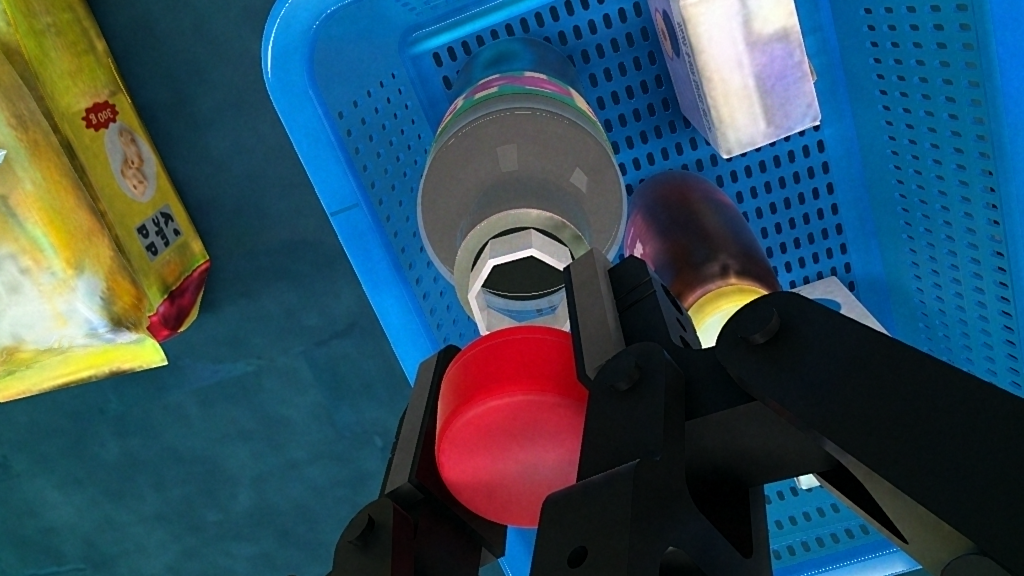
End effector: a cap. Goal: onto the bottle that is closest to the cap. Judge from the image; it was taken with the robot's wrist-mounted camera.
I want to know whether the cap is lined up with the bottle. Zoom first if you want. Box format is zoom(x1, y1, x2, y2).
zoom(320, 156, 740, 576)
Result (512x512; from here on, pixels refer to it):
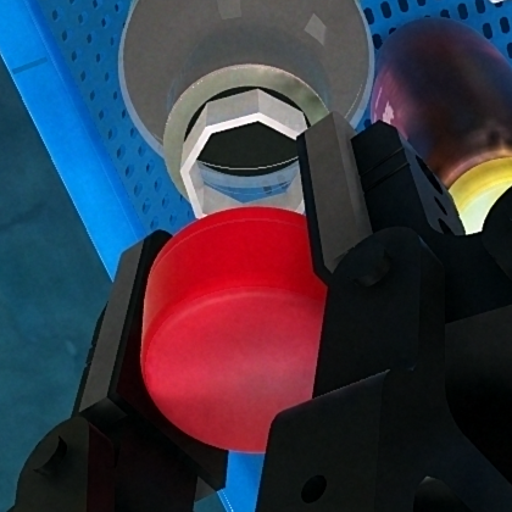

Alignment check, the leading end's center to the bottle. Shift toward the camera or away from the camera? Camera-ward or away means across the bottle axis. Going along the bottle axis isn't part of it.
Away

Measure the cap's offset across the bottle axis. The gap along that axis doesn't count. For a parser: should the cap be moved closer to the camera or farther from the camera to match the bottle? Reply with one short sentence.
It should be moved farther from the camera.

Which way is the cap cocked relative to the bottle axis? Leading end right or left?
Right

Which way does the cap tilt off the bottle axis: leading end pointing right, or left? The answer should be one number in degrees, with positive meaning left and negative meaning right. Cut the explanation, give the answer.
-2

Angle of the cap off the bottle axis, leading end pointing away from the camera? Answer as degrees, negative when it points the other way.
-6

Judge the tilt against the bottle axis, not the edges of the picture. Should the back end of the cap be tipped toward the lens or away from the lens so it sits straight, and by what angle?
Toward the lens, 6°

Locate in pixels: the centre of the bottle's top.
[250, 178]

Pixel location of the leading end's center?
[257, 297]

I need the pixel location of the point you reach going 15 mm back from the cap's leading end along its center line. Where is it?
[256, 373]

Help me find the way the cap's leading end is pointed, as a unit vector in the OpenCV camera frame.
[0.03, -0.51, 0.86]

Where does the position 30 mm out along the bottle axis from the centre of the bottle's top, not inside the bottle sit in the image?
[253, 262]

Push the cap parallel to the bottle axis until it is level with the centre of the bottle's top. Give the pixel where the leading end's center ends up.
[251, 170]
